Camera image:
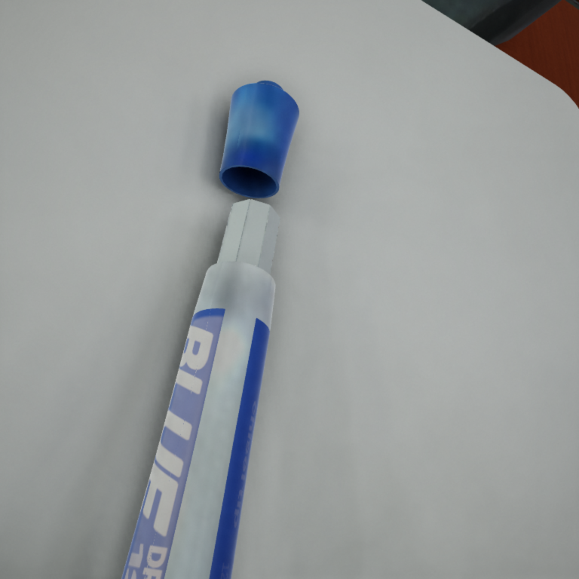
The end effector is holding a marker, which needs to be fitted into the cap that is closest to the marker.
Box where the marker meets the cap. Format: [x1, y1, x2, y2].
[40, 100, 360, 420]
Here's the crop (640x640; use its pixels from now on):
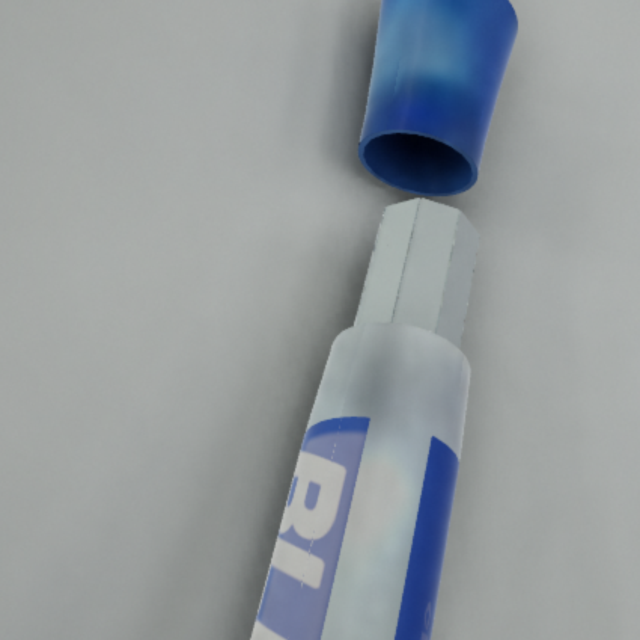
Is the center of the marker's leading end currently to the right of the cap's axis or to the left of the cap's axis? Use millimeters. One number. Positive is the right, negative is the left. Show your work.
Leading end at (428, 233), cap at (417, 165)
Gap along the axis ≈ 9.8 mm
Pushed straight in, it lands at (442, 164)
Its miss has a component of 24.4 px to the right
Scale that way ≈ 7.84 px/mm
Offset = 24.4 / 7.84 = 3.1 mm
So: 3.1
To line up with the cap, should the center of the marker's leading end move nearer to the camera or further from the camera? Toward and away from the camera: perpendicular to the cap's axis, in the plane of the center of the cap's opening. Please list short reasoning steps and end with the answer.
Leading end at (428, 233), cap at (417, 165)
Gap along the axis ≈ 9.8 mm
Pushed straight in, it lands at (442, 164)
Its miss has a component of 6.2 px nearer to the camera
Scale that way ≈ 3.95 px/mm
Offset = 6.2 / 3.95 = 1.6 mm
So: further
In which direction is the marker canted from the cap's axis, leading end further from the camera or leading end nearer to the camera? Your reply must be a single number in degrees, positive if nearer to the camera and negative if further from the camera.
-13
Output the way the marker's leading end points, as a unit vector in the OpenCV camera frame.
[0.13, -0.85, 0.50]
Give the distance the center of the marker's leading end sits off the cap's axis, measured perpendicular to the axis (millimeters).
3.5 mm
